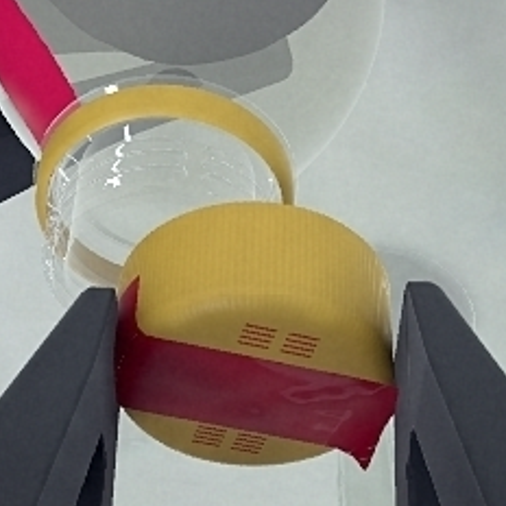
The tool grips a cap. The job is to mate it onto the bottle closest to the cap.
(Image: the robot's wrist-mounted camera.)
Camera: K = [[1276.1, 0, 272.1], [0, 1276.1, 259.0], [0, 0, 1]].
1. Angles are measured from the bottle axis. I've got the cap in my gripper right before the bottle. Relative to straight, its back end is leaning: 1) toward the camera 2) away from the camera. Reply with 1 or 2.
2

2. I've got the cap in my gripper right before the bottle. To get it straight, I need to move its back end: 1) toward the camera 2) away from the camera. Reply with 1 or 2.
1

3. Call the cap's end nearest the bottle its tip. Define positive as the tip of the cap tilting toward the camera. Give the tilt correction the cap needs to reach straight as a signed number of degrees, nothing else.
-4

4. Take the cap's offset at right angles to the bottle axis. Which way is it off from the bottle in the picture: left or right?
Right

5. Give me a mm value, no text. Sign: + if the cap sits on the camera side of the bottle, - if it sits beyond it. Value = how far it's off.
2

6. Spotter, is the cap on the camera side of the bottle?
Yes
